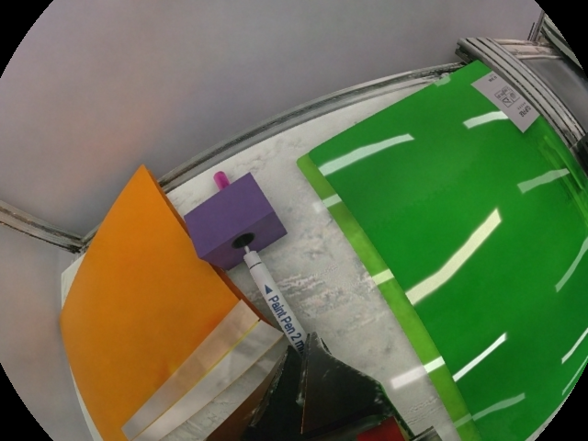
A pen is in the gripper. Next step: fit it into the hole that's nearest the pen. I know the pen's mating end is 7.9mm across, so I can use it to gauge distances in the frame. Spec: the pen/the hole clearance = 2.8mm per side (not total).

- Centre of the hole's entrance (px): (243,240)
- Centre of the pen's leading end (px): (245,246)
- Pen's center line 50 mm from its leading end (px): (289,323)
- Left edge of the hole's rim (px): (233,246)
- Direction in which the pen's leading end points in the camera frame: [-0.51, -0.79, 0.34]
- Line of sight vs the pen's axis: 70 degrees
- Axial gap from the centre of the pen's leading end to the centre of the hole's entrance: 0.36 cm
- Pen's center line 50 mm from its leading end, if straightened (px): (289,323)
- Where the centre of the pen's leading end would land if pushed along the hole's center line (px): (242,241)

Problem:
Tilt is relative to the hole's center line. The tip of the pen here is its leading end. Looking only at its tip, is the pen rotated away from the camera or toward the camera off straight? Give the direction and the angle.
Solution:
Toward the camera, 5°

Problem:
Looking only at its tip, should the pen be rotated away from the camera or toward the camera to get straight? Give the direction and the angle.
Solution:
Away from the camera, 5°
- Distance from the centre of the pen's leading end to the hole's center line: 0.05 cm
